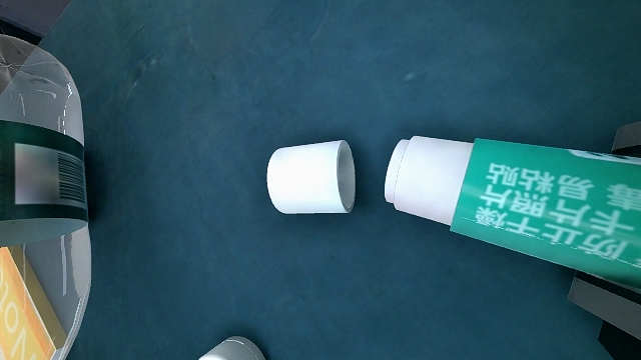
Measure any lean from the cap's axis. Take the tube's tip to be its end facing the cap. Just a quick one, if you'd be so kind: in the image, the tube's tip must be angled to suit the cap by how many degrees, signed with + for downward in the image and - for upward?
+17°
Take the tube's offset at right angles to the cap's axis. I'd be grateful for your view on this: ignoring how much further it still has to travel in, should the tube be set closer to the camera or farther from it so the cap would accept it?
farther
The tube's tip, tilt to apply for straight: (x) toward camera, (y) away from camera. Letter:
x
